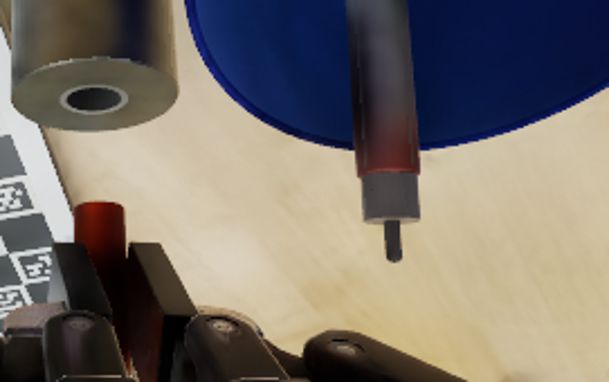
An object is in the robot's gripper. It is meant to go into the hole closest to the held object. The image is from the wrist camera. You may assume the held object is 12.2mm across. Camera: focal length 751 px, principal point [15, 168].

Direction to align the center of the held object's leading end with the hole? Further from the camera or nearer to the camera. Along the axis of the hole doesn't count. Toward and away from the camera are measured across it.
further
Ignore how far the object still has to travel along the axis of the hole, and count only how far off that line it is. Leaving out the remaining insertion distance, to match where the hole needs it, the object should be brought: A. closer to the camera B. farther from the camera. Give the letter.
B
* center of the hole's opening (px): [93, 99]
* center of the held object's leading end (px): [98, 207]
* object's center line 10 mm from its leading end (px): [99, 248]
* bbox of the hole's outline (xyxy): [66, 87, 121, 111]
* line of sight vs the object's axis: 74°
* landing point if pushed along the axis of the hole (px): [95, 91]
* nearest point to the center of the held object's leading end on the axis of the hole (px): [96, 213]
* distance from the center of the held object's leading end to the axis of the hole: 4.9 mm
